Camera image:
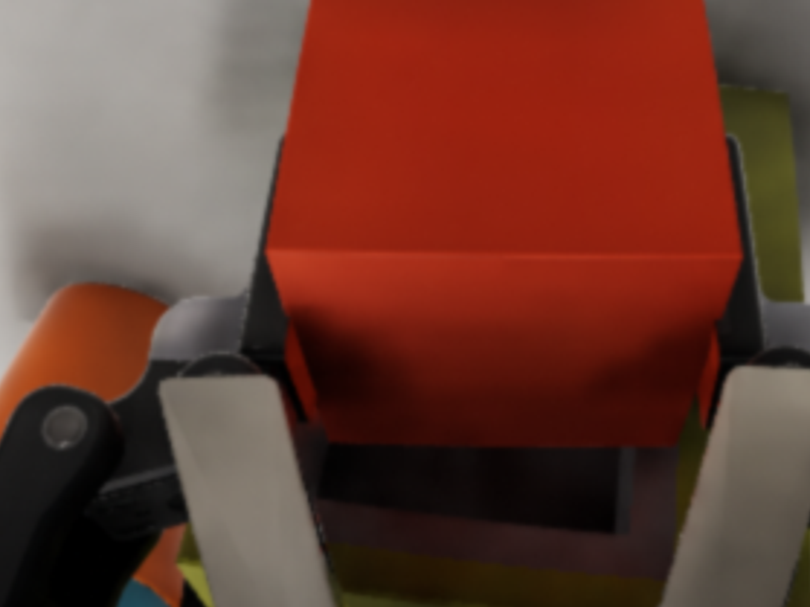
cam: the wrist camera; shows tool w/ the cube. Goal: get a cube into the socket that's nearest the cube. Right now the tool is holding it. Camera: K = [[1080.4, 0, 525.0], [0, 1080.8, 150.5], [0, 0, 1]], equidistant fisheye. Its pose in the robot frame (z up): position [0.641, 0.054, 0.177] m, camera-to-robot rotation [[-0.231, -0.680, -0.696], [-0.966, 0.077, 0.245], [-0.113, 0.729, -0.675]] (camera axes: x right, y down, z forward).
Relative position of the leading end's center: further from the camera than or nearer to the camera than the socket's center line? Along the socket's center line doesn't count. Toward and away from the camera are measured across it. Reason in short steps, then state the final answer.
Leading end at (504, 299), socket at (470, 364)
Gap along the axis ≈ 3.3 mm
Pushed straight in, it lands at (503, 310)
Its miss has a component of 53.9 px further from the camera
Scale that way ≈ 5.07 px/mm
Offset = 53.9 / 5.07 = 10.6 mm
Answer: further
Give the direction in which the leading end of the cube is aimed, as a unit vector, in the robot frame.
[-0.96, 0.26, -0.07]
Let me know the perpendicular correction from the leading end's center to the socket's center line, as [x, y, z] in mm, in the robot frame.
[1.0, 3.9, 11.3]
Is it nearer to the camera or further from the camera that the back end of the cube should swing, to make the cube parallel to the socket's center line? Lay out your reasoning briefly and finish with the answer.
If it were straight, the cube would be seen about 35° from end-on
It's seen about 31° from end-on
Its back end leans 35 - 31 = 4° nearer to the camera, so its leading end points further from the camera
Answer: further
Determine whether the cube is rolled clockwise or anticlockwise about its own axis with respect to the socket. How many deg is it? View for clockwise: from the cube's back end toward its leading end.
anticlockwise, 6 deg
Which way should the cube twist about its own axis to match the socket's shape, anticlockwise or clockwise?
clockwise
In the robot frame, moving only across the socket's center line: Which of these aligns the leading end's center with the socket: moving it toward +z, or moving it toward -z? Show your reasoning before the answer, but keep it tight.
Move to the right ≈ -5.5 mm, along [-0.26, -0.96, -0.14]
Move further from the camera ≈ -10.6 mm, along [0.03, 0.13, -0.99]
z: -5.5 × -0.14 + -10.6 × -0.99 = 11.3 mm
Answer: +z
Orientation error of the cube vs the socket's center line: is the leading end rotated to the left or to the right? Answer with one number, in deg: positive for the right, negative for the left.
0
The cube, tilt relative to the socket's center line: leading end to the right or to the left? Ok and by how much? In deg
0 deg
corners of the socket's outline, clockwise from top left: (341, 218), (645, 250), (629, 535), (269, 490)
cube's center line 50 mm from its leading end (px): (506, 99)
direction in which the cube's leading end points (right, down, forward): [-0.02, 0.62, 0.78]
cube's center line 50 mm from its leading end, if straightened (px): (508, 80)
